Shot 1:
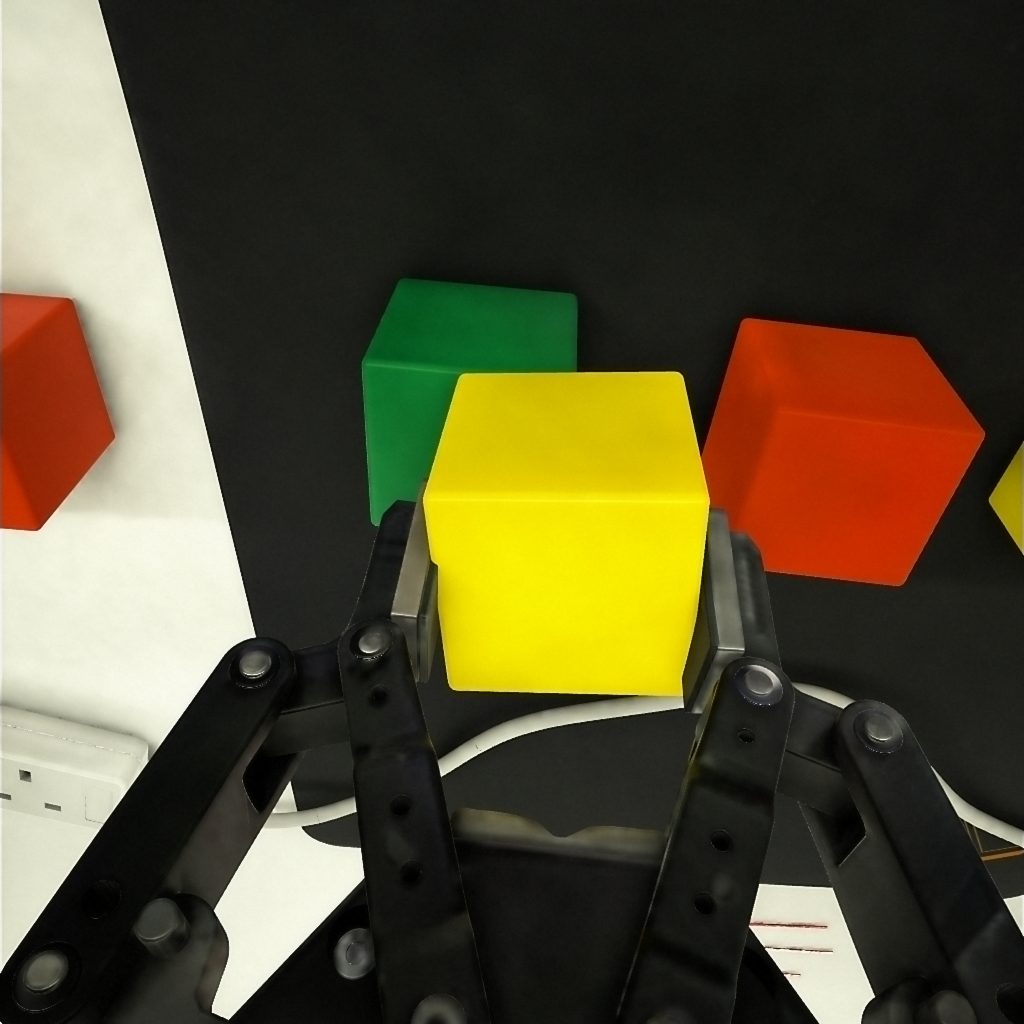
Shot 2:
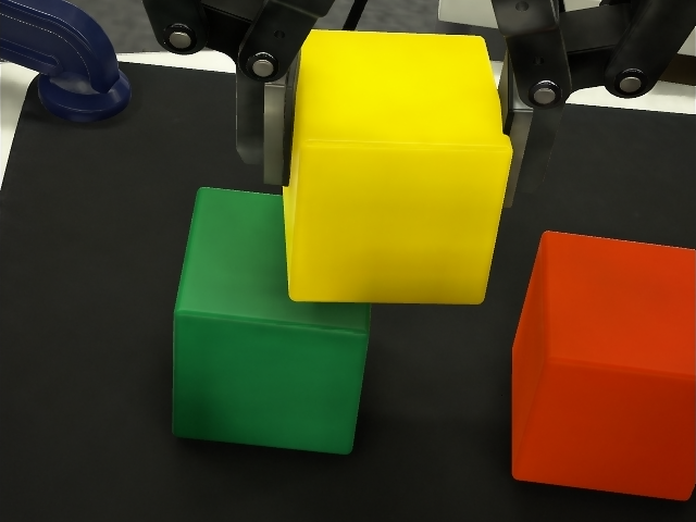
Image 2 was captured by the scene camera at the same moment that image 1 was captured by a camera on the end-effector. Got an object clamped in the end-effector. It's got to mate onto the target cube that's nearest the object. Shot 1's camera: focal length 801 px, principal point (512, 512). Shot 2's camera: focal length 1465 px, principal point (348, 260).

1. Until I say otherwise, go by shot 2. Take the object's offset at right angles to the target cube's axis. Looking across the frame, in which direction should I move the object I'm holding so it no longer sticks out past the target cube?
To the left.
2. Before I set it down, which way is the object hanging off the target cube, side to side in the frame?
Right
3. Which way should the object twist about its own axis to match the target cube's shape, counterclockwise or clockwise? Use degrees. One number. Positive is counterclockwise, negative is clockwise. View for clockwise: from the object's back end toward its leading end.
-7
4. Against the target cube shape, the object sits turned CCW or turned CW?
CCW
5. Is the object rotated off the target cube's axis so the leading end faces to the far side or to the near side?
Near side
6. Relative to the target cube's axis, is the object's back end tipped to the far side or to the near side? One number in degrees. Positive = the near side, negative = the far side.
-3
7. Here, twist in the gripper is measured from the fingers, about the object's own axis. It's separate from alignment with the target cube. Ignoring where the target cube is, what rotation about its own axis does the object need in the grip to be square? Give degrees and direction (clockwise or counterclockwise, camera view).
7° clockwise
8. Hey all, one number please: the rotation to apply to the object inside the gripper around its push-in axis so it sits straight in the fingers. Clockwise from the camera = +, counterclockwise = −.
7°
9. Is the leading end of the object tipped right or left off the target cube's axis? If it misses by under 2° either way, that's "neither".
neither
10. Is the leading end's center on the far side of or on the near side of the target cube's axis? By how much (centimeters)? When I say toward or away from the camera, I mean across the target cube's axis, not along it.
Far side, 0.50 cm
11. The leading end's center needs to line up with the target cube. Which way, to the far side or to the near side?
Near side
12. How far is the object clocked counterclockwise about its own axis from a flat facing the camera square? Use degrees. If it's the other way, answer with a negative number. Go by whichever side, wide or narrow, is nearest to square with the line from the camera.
10
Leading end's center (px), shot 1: (570, 465)
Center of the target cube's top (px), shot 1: (465, 460)
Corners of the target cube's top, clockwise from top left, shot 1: (359, 361), (577, 380), (555, 545), (369, 528)
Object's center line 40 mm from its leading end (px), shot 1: (567, 572)
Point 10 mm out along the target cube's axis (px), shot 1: (460, 484)
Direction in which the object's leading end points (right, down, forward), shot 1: [0.08, -0.58, 0.81]
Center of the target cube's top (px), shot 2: (279, 255)
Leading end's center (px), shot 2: (378, 241)
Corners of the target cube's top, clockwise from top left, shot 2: (197, 183), (377, 202), (369, 334), (172, 313)
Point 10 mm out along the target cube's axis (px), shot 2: (282, 227)
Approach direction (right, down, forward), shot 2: [-0.09, 0.71, 0.69]
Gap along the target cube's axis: 0.44 cm
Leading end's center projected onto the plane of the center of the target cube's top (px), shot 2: (376, 253)
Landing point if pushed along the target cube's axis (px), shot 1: (570, 454)
